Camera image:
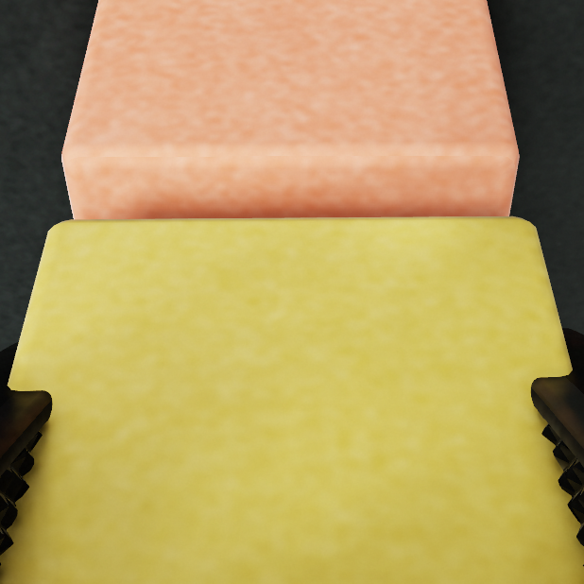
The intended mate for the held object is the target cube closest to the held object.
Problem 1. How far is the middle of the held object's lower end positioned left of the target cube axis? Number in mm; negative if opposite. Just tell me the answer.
-0.4
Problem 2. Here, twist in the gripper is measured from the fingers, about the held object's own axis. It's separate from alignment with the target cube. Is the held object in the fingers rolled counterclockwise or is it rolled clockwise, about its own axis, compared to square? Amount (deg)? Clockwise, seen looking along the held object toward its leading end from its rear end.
1° clockwise
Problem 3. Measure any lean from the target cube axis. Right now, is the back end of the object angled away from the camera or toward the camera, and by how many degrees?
Toward the camera, 4 degrees
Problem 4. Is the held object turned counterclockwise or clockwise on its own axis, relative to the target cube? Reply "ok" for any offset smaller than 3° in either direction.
ok
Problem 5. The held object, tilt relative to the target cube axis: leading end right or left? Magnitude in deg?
1° left
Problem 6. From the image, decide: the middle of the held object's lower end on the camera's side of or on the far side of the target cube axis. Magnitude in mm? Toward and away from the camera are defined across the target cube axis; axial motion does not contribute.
0.2 mm to the far side
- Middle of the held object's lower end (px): (293, 376)
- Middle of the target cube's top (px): (290, 312)
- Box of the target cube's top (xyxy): [55, 155, 523, 435]
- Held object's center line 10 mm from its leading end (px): (293, 478)
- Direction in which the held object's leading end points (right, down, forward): [0.02, -0.63, 0.78]
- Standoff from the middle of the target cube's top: 6.6 mm
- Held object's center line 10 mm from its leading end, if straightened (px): (291, 484)
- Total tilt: 4°
